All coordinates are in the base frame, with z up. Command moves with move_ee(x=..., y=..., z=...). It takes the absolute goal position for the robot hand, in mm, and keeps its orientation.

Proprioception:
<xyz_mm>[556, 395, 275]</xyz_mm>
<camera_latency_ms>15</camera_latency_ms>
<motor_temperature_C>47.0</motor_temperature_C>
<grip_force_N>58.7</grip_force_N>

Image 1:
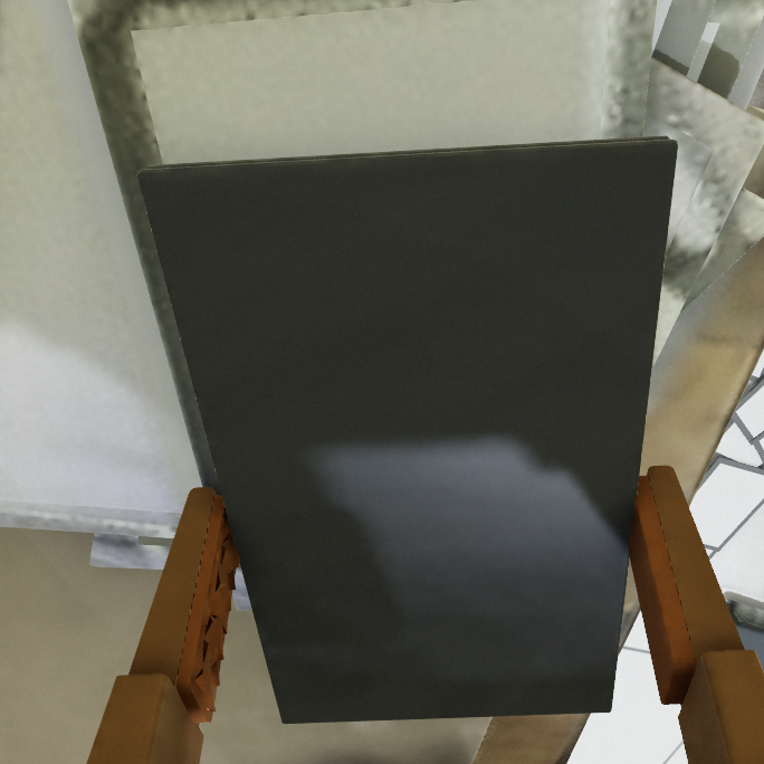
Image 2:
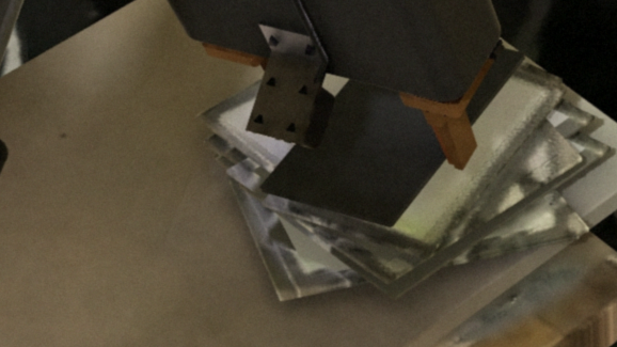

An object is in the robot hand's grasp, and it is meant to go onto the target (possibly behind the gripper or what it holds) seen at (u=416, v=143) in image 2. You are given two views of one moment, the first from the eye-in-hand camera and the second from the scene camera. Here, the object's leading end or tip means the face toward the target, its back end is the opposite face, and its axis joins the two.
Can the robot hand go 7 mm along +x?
move_ee(x=563, y=395, z=275)
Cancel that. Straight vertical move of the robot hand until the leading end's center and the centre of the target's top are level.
move_ee(x=556, y=395, z=250)
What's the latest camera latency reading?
15 ms
